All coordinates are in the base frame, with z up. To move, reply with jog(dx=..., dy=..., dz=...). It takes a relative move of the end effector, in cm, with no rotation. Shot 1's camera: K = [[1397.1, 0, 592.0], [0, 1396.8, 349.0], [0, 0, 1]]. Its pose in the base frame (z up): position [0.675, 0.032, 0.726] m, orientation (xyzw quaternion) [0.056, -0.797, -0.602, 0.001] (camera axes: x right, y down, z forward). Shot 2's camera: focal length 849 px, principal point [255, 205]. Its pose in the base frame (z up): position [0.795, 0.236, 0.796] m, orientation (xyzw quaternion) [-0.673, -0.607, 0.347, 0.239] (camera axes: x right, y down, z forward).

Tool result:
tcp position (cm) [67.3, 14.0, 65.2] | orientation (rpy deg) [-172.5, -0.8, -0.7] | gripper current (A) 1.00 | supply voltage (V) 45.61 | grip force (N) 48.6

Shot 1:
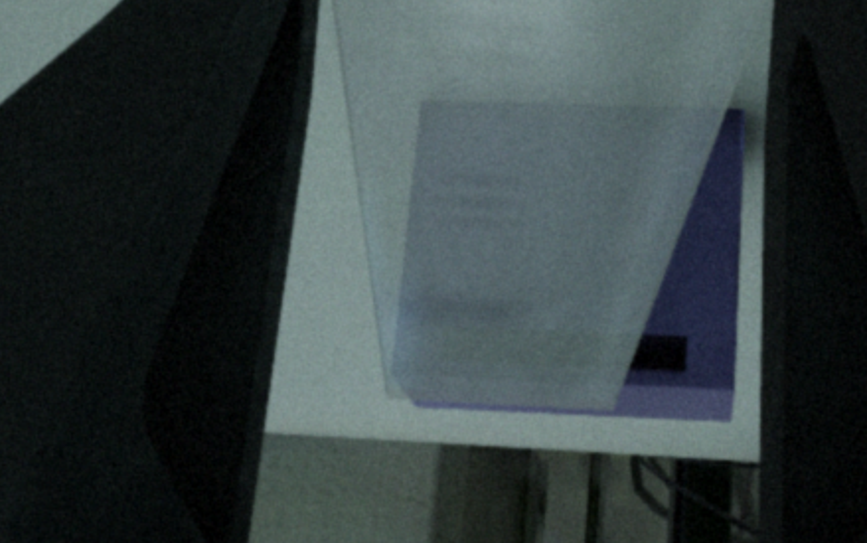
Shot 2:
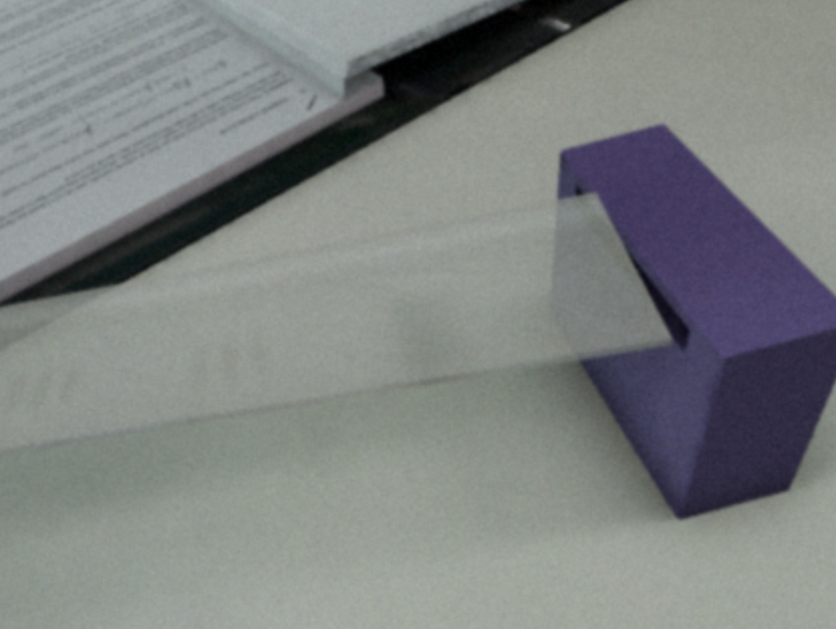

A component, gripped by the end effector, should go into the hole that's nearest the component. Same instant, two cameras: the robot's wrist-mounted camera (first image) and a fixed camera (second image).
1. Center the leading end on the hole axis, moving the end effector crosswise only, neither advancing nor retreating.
jog(dx=-1.1, dy=-0.2, dz=-1.3)
